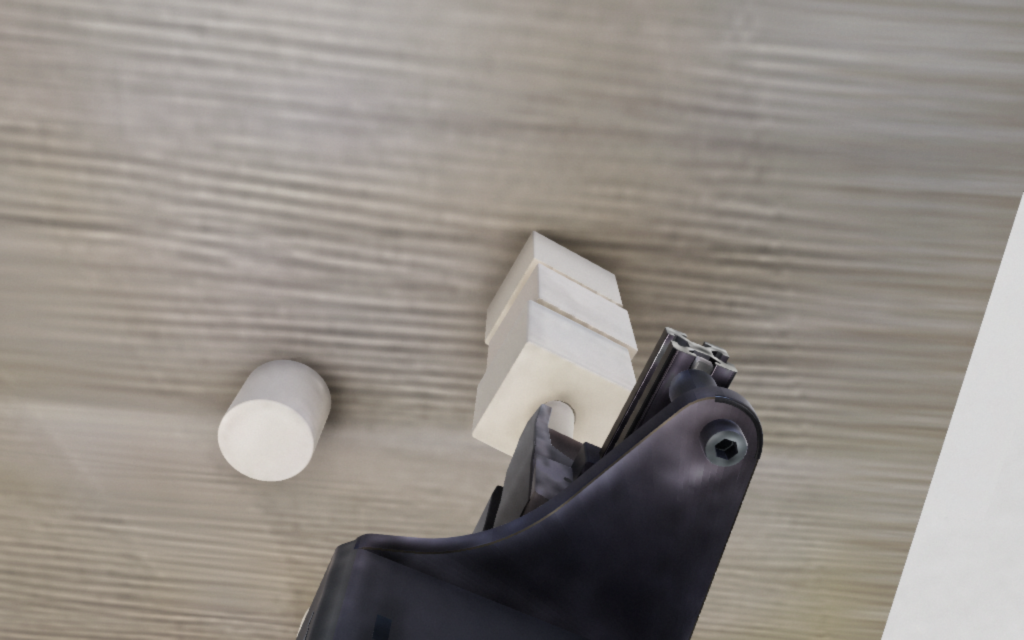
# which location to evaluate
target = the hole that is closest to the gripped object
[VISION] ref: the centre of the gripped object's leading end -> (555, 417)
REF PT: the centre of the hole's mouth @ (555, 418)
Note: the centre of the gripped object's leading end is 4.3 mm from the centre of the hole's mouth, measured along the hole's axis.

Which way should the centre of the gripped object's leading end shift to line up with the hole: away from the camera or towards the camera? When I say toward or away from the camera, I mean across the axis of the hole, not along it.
away
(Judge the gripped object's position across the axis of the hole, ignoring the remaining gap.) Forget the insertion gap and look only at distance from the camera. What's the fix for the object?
Move it away from the camera.
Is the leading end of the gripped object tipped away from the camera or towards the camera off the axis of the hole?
away
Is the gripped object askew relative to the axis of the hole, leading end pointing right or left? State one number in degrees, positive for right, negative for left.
+4.1
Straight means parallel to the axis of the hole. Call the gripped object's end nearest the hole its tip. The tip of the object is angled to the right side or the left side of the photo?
It is angled to the right side.
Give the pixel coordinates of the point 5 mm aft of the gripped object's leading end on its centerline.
(554, 425)
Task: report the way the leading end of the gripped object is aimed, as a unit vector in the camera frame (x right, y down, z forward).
[0.09, -0.28, 0.96]
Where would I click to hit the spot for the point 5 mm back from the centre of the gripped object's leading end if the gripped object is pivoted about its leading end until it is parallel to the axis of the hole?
(556, 427)
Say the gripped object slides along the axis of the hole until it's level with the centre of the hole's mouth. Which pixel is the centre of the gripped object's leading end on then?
(555, 408)
